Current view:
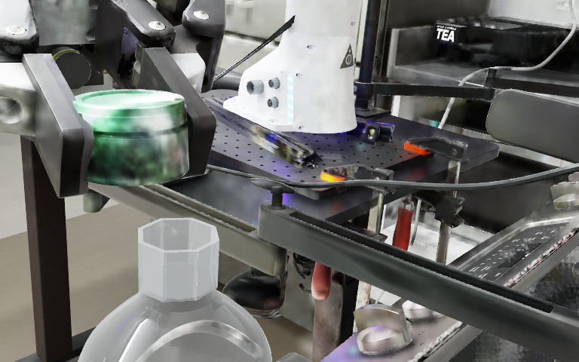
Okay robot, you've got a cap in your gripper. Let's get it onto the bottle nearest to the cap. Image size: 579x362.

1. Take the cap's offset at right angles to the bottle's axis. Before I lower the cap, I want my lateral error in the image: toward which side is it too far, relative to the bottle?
The left.
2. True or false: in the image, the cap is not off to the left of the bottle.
False
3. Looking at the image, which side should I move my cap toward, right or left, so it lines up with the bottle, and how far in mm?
Right, 12.7 mm
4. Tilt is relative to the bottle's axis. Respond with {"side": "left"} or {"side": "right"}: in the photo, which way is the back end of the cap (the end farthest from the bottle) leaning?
{"side": "left"}
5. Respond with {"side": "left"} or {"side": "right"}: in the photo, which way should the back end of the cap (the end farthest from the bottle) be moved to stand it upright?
{"side": "right"}
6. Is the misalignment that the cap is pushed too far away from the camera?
No
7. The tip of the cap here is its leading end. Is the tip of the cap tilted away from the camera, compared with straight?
No
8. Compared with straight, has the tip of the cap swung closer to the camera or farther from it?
closer
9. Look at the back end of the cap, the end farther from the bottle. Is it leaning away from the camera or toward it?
Away
